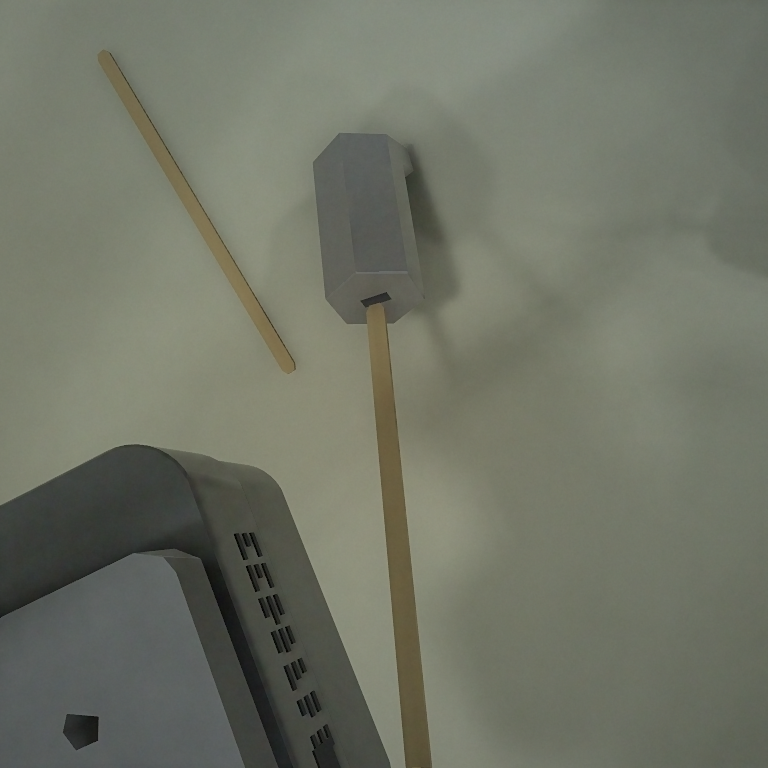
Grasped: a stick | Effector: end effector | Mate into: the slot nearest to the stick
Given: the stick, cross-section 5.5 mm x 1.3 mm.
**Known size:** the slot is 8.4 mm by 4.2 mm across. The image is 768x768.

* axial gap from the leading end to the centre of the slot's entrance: 1.6 mm
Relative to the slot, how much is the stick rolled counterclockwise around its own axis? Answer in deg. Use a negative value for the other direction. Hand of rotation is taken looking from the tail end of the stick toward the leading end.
0
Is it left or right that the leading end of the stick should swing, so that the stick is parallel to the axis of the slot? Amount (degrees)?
left, 2 deg
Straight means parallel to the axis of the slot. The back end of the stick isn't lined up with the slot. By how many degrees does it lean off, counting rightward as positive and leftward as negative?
-2°
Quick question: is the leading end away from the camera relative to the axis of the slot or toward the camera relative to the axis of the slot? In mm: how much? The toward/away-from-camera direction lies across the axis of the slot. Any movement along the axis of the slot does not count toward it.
away, 0.4 mm
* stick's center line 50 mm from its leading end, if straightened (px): (395, 463)
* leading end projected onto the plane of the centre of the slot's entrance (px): (374, 300)
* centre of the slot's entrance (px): (375, 299)
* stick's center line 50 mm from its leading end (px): (389, 460)
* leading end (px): (375, 305)
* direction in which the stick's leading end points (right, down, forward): [-0.08, -0.85, 0.52]
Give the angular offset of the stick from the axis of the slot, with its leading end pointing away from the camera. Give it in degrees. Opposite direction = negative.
2
